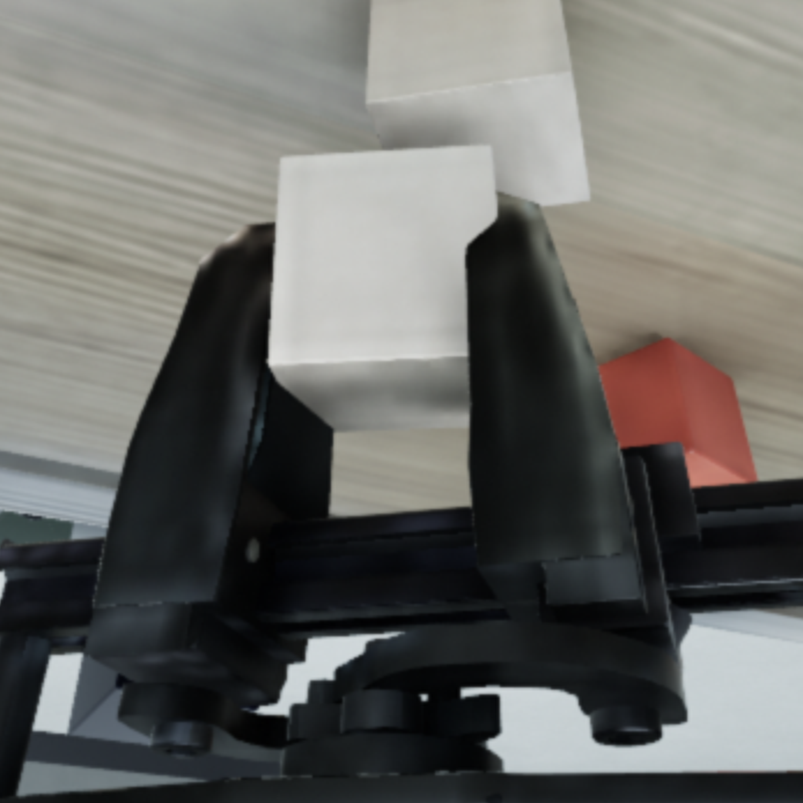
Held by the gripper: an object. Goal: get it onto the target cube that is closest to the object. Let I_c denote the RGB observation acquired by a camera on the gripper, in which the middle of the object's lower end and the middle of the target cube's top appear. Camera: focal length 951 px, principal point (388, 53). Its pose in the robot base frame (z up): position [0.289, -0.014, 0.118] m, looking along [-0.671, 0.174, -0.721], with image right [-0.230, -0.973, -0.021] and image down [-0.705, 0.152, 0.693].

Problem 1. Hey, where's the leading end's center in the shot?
(393, 200)

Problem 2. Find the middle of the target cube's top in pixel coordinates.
(483, 155)

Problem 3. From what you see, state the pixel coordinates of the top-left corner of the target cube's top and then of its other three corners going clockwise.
(363, 103), (573, 72), (592, 202), (408, 224)

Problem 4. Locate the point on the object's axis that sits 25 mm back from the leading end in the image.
(397, 371)

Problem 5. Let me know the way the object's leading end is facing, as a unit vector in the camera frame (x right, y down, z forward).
[-0.02, -0.80, 0.60]

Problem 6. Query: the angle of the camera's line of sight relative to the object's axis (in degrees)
62 degrees

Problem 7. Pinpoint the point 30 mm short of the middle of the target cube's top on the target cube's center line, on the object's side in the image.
(496, 343)

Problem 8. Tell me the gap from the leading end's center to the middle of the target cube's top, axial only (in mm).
5 mm

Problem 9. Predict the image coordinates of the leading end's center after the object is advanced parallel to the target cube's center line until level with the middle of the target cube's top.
(394, 175)

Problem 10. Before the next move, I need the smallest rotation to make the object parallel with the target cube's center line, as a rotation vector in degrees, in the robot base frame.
[0, 9, 0]

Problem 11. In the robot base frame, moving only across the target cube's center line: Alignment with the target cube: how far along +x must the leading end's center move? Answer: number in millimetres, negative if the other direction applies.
+2

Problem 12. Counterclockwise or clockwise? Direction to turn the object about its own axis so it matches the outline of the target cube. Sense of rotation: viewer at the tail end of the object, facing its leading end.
Counterclockwise

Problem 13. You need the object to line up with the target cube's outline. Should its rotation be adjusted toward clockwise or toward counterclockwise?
It should be adjusted toward counterclockwise.

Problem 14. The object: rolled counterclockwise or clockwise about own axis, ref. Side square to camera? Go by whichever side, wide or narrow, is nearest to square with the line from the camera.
Counterclockwise

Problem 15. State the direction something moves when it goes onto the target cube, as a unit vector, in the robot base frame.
[0.00, 0.00, -1.00]

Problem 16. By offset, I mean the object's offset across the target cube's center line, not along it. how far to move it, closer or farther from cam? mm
closer, 4 mm

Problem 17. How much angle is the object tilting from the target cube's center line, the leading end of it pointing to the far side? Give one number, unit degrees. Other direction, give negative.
-9

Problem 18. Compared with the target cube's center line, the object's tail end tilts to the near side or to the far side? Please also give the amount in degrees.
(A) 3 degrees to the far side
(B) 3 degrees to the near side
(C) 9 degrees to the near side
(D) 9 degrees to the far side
D

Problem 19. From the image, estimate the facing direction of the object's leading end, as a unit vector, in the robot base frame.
[0.16, 0.00, -0.99]

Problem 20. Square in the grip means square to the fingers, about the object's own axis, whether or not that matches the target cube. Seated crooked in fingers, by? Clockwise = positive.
+12°

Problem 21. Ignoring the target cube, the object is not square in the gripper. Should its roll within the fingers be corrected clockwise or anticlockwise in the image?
Anticlockwise

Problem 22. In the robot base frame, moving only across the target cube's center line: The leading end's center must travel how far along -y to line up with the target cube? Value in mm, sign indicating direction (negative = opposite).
+14
